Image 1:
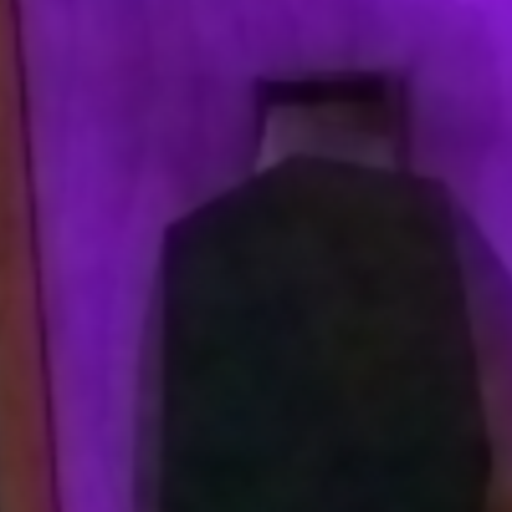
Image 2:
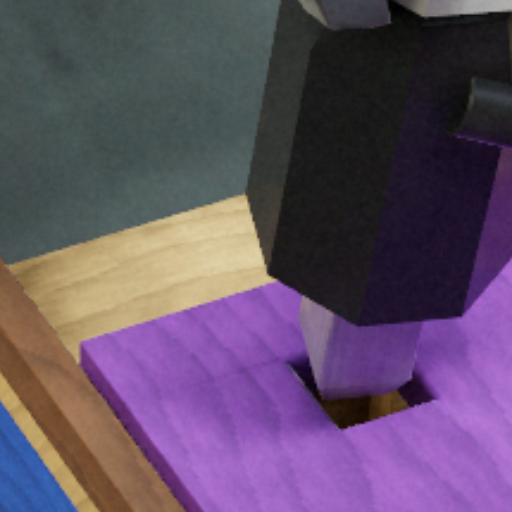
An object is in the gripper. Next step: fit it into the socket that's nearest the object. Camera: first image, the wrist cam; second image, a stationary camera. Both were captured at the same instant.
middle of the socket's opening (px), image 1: x=335, y=148
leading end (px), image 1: x=315, y=157
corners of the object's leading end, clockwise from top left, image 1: x=276, y=104, x=376, y=122, x=352, y=209, x=254, y=191
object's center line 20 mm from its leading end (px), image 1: x=325, y=289
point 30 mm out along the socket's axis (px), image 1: x=352, y=278
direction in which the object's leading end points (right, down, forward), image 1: [-0.04, -0.60, 0.80]
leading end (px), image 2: x=349, y=371
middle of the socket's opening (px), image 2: x=361, y=377
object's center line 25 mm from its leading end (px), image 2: x=381, y=218
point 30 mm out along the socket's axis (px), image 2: x=374, y=155
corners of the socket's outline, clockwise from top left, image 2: x=286, y=359, x=384, y=328, x=437, y=395, x=338, y=426
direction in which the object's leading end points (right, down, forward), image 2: [-0.11, 0.63, 0.77]
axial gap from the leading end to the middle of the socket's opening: 1.6 mm
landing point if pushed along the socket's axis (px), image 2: x=348, y=383
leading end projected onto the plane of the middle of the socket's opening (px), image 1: x=314, y=151

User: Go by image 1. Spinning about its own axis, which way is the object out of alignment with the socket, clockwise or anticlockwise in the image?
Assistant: It's out clockwise.

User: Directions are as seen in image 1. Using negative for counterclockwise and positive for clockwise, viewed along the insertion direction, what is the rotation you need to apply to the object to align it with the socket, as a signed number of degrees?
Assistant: -14°

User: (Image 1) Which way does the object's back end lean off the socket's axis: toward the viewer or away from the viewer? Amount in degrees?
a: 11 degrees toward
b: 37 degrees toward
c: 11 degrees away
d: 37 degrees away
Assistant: c

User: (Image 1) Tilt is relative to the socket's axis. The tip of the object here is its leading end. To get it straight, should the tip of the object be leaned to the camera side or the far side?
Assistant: Lean it 11° to the far side.

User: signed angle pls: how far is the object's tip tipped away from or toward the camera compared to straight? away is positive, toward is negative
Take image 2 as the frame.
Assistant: +10°

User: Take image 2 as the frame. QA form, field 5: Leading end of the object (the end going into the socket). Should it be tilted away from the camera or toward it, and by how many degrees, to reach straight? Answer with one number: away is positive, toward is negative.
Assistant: -10°
